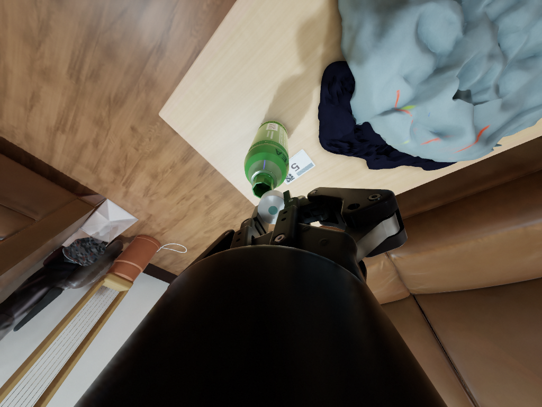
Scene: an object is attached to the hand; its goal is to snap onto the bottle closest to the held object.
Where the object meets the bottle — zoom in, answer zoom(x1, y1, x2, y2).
zoom(210, 130, 310, 230)
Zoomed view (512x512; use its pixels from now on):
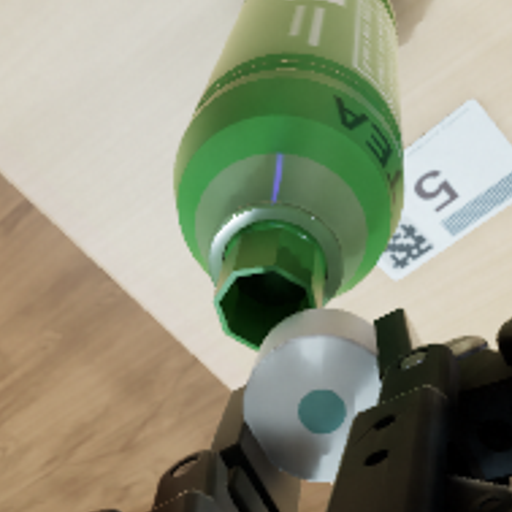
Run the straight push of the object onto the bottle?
Not yet. Tilt the object's back end 20° farther from the camera, pivoting on its leading end. Move the object 15 mm left and 2 mm closer to the camera. Then guide it straight on.
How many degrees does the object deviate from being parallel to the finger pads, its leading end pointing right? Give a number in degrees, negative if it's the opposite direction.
0
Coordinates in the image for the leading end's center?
(325, 375)
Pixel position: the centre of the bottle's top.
(266, 310)
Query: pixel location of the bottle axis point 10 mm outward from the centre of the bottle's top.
(261, 337)
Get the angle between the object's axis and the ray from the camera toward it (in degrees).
19
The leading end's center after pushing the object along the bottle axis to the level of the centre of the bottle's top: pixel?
(329, 325)
